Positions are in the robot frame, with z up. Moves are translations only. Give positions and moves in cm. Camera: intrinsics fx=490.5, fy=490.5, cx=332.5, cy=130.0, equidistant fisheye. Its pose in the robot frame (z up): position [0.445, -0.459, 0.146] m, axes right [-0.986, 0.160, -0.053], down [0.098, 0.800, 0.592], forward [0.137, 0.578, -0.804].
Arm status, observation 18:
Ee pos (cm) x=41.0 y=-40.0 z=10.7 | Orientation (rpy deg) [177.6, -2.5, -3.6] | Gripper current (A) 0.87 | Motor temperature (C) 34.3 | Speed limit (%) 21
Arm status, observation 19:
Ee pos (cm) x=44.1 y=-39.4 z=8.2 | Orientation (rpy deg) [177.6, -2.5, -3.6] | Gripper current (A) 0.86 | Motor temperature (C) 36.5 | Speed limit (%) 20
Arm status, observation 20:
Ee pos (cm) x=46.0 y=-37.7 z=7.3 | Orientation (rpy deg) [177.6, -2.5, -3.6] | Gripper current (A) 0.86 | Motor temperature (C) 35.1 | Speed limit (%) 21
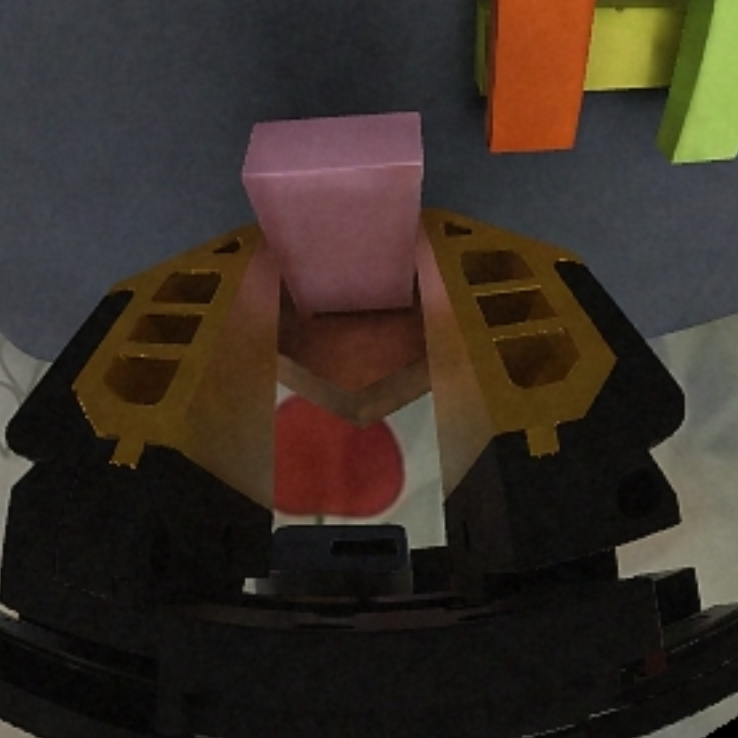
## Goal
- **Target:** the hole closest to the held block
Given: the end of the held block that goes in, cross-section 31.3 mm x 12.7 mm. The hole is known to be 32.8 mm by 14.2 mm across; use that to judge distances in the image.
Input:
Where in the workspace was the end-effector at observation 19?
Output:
x=44.1 y=-39.4 z=8.2
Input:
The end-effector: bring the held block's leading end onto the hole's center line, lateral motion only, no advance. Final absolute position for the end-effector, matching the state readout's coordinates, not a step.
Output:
x=46.0 y=-37.7 z=7.3
